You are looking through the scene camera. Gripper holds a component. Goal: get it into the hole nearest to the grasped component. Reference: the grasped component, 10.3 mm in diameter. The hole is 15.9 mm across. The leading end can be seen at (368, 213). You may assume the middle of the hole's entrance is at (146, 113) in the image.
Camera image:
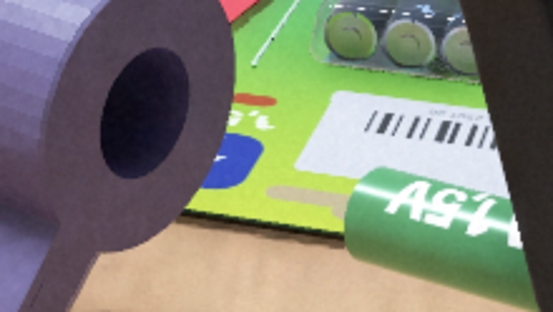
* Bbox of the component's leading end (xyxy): [340, 165, 395, 261]
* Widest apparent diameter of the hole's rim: 137 px
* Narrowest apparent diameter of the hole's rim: 81 px
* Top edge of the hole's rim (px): (169, 48)
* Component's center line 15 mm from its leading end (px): (493, 248)
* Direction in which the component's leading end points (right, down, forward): [-0.82, -0.18, 0.55]
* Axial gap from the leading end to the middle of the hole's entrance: 35 mm
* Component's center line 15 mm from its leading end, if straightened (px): (492, 257)
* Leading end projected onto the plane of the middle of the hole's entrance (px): (119, 124)

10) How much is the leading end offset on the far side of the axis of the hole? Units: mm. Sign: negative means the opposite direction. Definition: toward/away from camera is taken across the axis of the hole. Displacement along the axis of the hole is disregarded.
-4

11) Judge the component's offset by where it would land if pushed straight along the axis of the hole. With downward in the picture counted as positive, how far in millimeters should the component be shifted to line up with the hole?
-2 mm

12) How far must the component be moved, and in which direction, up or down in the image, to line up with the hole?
2 mm up

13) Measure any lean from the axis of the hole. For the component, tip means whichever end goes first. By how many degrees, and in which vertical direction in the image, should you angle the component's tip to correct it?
4° up

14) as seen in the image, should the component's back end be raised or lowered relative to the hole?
it should be lowered.

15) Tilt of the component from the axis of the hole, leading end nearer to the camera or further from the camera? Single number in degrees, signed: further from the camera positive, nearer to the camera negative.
2
